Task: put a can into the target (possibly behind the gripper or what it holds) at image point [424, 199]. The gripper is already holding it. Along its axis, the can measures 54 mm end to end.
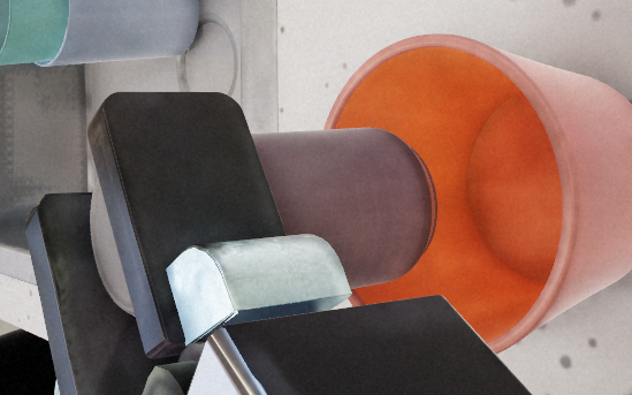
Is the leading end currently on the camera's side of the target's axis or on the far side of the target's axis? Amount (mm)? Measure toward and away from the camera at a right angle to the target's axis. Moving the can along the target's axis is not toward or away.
Far side, 5.7 mm
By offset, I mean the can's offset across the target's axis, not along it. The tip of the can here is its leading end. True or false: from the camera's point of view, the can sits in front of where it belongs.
False
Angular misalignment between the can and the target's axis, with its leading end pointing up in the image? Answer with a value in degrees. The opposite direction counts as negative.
0
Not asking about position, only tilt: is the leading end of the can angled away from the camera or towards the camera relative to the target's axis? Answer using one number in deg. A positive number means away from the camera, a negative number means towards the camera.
-3
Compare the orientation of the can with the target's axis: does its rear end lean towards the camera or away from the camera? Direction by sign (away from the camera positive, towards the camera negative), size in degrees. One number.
3
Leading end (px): (388, 203)
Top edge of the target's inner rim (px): (406, 49)
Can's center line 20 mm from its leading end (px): (302, 213)
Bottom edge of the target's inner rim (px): (443, 350)
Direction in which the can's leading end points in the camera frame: [0.84, -0.08, 0.54]
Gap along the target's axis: 3.3 mm
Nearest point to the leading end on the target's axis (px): (412, 200)
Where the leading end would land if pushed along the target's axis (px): (400, 201)
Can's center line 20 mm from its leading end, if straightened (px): (306, 212)
